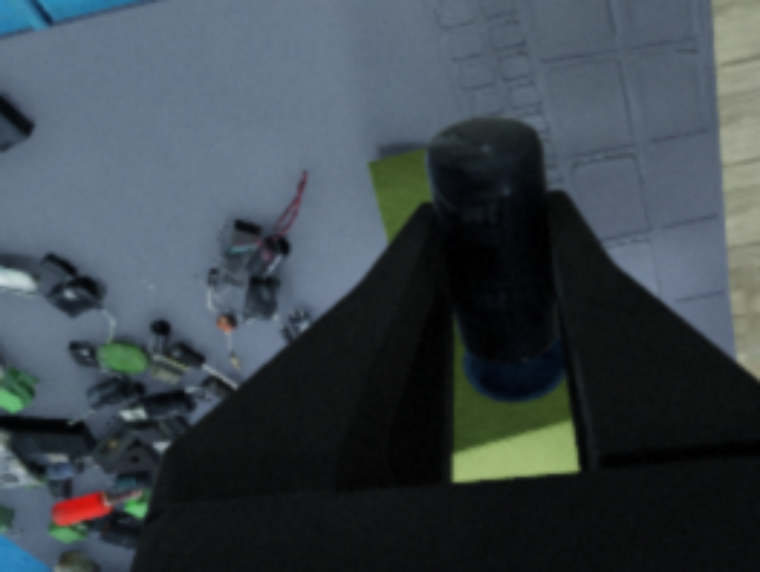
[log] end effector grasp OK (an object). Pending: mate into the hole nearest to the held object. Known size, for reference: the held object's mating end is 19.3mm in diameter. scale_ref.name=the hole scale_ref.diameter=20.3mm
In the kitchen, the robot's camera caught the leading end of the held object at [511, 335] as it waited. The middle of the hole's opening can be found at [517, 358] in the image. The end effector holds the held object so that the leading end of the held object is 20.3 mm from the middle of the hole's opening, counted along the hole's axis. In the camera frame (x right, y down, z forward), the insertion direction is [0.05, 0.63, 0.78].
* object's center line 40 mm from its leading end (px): [480, 142]
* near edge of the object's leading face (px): [516, 368]
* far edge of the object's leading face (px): [506, 305]
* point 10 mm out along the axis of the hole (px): [512, 327]
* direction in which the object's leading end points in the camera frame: [0.08, 0.76, 0.64]
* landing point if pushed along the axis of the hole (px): [521, 399]
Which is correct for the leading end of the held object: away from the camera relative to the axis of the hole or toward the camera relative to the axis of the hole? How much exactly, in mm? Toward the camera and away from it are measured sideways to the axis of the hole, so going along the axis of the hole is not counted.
toward, 10.7 mm
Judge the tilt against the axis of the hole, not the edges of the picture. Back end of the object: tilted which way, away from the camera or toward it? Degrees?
Away from the camera, 11°
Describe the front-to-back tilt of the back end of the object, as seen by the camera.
Leaning away from the camera
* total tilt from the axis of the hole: 11°
